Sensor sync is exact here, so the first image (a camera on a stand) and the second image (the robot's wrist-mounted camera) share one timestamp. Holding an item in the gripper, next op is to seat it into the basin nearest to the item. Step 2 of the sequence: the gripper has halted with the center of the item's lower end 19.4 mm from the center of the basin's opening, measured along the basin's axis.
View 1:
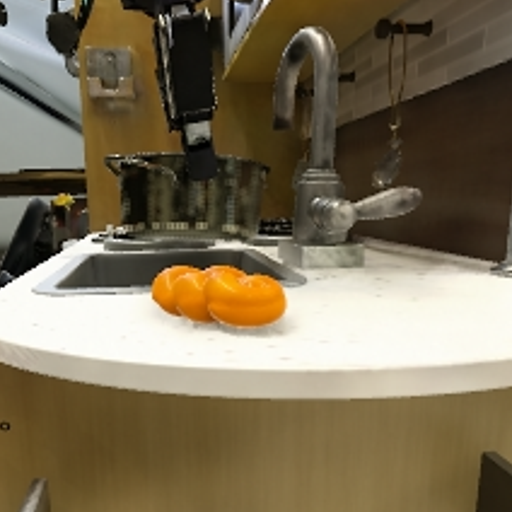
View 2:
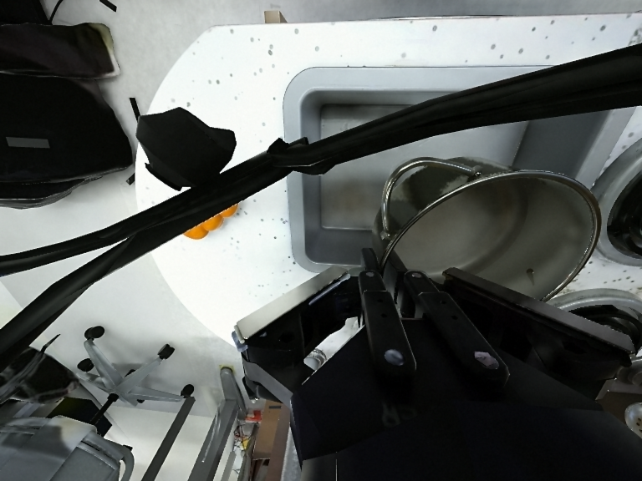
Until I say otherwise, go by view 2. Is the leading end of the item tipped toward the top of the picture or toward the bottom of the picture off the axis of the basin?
Up
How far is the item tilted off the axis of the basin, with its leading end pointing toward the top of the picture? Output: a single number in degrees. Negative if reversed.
4
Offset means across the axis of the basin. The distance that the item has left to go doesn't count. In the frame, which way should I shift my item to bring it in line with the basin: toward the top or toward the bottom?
top
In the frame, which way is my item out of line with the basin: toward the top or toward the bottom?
bottom
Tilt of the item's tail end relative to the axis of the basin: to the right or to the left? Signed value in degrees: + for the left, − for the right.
-6
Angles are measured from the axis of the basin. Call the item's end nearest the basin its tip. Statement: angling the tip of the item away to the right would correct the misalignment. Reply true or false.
true
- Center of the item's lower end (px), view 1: (189, 240)
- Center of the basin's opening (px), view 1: (169, 264)
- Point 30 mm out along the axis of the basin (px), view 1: (168, 228)
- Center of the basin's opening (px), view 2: (428, 195)
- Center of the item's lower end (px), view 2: (438, 224)
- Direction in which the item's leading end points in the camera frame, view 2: [-0.02, -0.55, 0.83]
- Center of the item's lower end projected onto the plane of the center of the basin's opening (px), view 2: (431, 215)
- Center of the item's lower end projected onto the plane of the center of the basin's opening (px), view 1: (190, 262)
